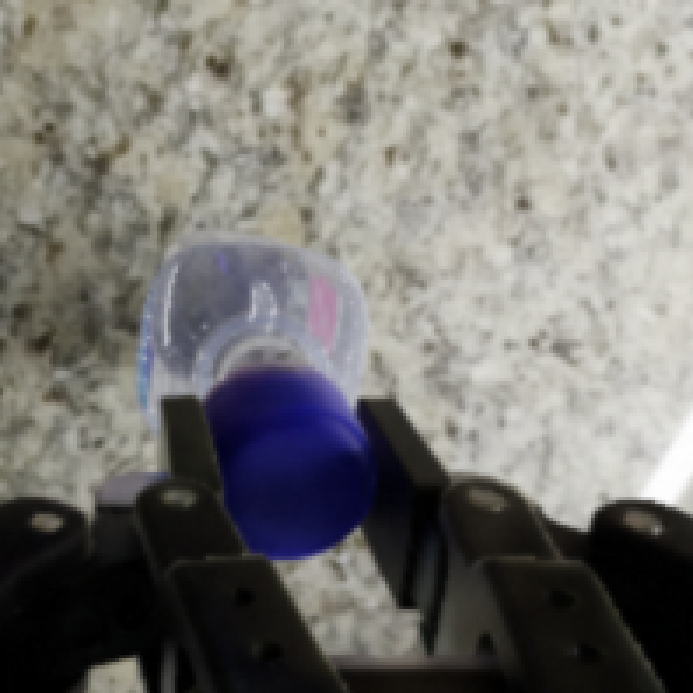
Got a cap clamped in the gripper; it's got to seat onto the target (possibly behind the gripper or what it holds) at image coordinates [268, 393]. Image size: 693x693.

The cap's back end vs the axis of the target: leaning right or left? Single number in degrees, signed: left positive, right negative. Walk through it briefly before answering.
Leading end at [271, 436]
20 mm back along its center line: [289, 488]
If it were straight, that would be at [284, 465]
The difference has a component of 7.0 px right
At about 5.99 px/mm, that's 7.0 / 5.99 = 1.2 mm
Its back end leans asin(1.2 / 20) = 3° that way, so its leading end points left
So: -3
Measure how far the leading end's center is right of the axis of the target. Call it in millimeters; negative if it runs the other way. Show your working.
Leading end at [271, 436], target at [268, 393]
Gap along the axis ≈ 35.5 mm
Pushed straight on, it lands at [254, 397]
Its miss has a component of 14.3 px left
Scale that way ≈ 4.44 px/mm
Offset = 14.3 / 4.44 = 3.2 mm
So: -3.2
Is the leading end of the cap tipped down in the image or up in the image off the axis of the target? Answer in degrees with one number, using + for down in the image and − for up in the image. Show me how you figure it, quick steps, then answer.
Leading end at [271, 436]
20 mm back along its center line: [289, 488]
If it were straight, that would be at [284, 465]
The difference has a component of 23.3 px down in the image
At about 5.72 px/mm, that's 23.3 / 5.72 = 4.1 mm
Its back end leans asin(4.1 / 20) = 12° that way, so its leading end points up in the image
So: -12
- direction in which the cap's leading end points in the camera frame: [-0.01, -0.41, 0.91]
